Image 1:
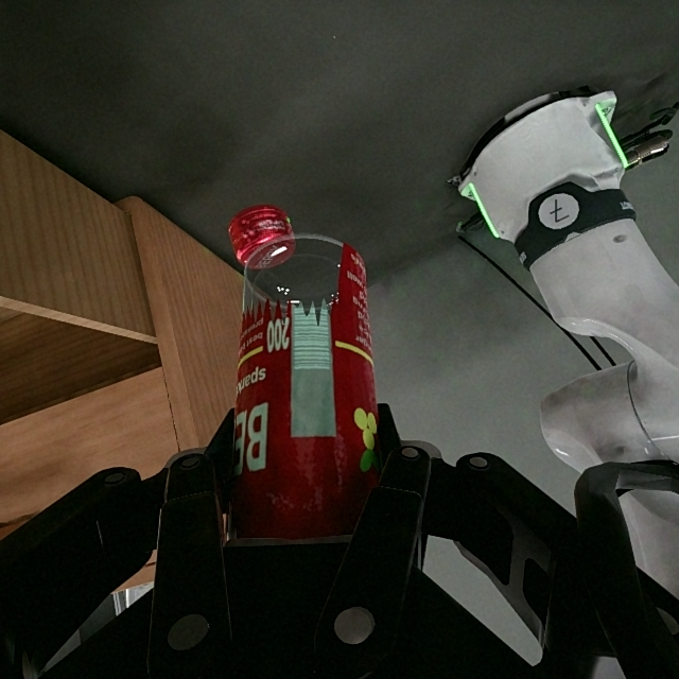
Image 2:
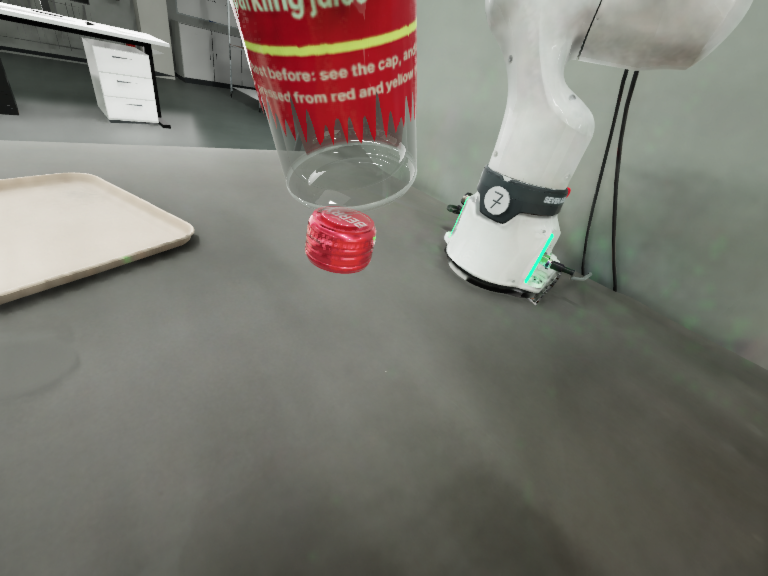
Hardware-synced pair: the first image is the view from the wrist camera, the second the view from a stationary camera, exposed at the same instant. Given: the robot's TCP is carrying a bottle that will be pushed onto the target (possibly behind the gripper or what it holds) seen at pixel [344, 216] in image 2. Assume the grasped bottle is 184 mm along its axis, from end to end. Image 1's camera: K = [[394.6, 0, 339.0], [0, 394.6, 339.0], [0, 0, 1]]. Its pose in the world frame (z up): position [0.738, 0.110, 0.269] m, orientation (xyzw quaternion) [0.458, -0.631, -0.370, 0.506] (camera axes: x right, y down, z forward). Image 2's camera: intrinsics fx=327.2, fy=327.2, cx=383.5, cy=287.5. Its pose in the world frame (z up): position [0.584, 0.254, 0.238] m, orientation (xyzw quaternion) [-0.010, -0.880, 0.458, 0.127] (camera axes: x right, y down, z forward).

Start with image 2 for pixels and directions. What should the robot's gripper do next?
Swing the bottle's rear end 16° to the right and 15° further from the camera, pivoting on its leading end. Move the bottle 1.2 mm to the left and 14.3 mm nearer to the camera. Then slide it straight on.
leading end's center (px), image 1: [305, 270]
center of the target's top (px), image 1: [268, 257]
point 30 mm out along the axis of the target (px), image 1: [286, 318]
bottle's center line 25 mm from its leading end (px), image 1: [305, 316]
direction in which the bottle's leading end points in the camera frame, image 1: [-0.05, -0.87, 0.49]
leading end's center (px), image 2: [353, 181]
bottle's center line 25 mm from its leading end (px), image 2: [343, 119]
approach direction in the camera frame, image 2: [-0.21, 0.81, 0.55]
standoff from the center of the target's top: 10.1 mm
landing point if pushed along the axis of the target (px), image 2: [349, 204]
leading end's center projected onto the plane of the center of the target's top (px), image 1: [299, 250]
